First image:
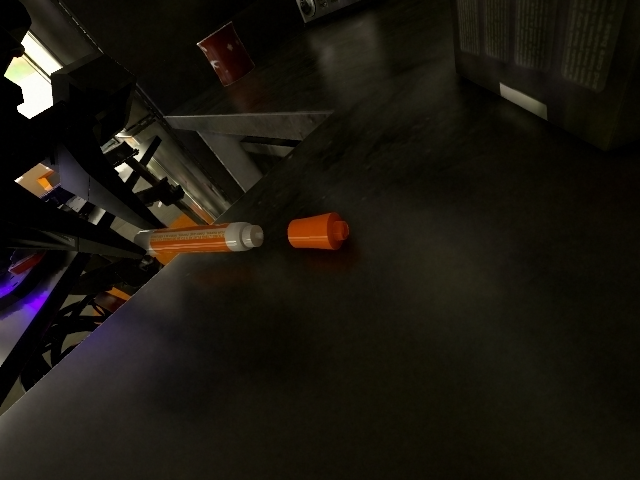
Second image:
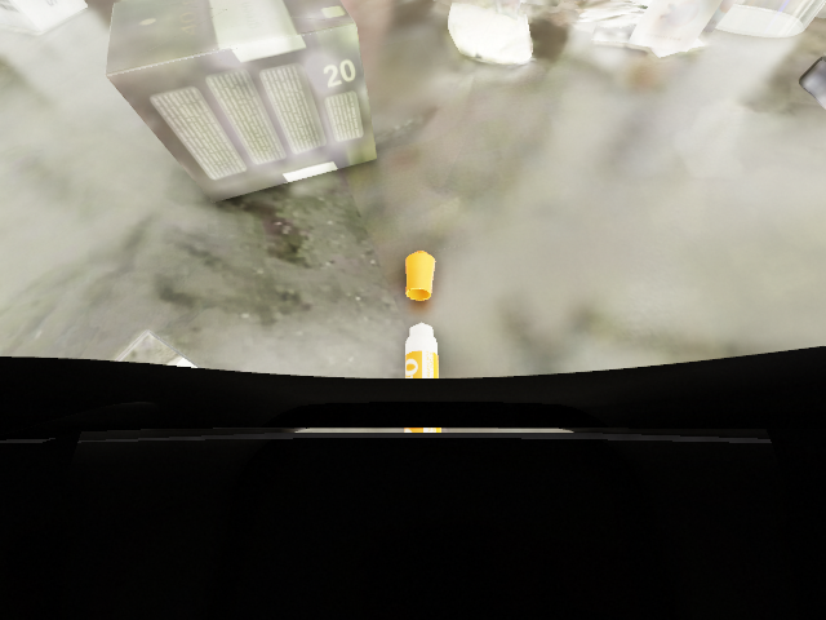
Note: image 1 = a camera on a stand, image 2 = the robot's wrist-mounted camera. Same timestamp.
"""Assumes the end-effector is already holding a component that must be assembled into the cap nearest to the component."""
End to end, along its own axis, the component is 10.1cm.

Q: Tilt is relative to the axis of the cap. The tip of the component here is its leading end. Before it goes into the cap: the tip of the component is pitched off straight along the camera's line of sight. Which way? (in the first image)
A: Away from the lens
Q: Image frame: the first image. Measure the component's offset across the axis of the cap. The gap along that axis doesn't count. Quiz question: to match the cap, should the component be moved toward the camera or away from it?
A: Away from it
